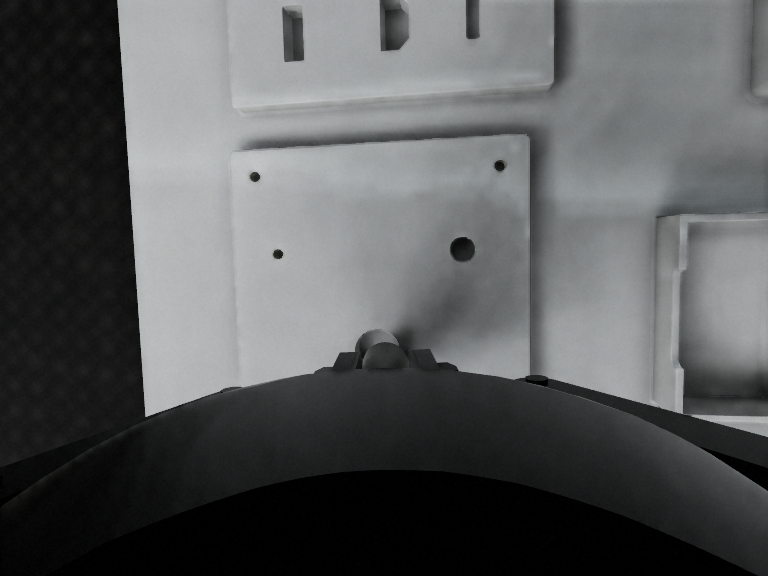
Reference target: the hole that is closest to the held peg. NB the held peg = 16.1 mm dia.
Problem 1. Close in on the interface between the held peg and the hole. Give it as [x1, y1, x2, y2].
[350, 300, 470, 420]
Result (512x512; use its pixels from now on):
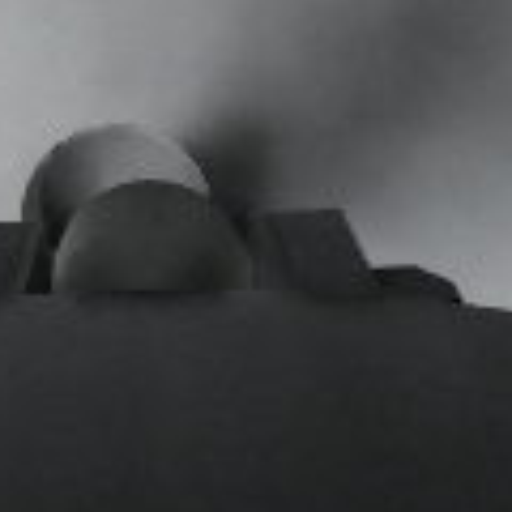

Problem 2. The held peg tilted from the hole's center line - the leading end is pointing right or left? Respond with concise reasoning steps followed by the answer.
Leading end at [150, 269]
10 mm back along its center line: [151, 308]
If it were straight, that would be at [130, 299]
The difference has a component of 20.5 px right
At about 12.32 px/mm, that's 20.5 / 12.32 = 1.7 mm
Its rear end leans asin(1.7 / 10) = 10° that way, so its leading end points left
=> Left

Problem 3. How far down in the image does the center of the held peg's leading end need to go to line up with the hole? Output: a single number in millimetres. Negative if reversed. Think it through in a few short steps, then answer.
Leading end at [150, 269], hole at [117, 222]
Gap along the axis ≈ 6.0 mm
Pushed straight in, it lands at [161, 253]
Its miss has a component of 29.3 px down in the image
Scale that way ≈ 11.24 px/mm
Offset = 29.3 / 11.24 = 2.6 mm
=> -2.6

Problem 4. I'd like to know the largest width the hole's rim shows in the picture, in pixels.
197 px

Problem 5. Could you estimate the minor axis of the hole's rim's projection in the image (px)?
188 px

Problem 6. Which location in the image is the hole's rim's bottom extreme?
[118, 319]

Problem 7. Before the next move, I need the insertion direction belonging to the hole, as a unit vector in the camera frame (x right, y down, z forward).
[0.16, -0.09, 0.98]

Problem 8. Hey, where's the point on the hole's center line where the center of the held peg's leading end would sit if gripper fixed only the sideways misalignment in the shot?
[105, 237]
